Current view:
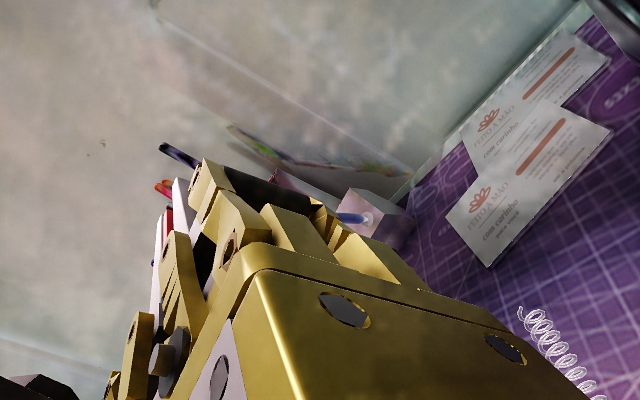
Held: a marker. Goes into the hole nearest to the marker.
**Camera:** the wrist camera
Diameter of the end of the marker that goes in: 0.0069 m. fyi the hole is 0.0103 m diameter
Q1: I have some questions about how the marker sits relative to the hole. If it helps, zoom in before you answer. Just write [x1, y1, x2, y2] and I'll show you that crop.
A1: [310, 160, 410, 260]
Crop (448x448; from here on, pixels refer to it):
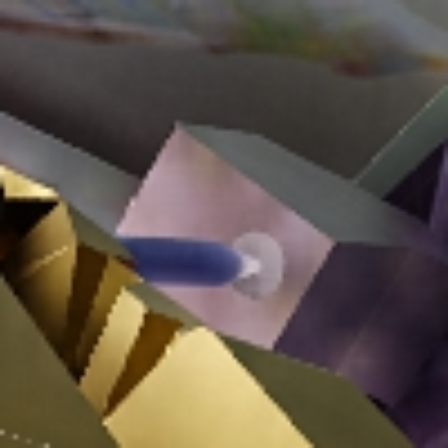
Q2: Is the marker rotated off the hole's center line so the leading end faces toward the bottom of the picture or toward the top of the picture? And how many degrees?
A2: 0 deg
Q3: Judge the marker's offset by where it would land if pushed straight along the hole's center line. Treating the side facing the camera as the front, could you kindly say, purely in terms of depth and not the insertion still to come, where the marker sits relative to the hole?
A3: In front of it
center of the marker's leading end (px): (257, 266)
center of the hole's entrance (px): (254, 265)
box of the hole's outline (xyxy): [226, 232, 283, 298]
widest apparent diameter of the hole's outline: 66 px
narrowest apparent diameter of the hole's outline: 57 px
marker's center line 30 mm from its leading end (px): (164, 262)
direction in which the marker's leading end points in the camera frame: [0.53, 0.06, 0.85]
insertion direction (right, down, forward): [0.59, 0.05, 0.81]
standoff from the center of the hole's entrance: 2.1 mm
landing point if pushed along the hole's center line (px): (263, 266)
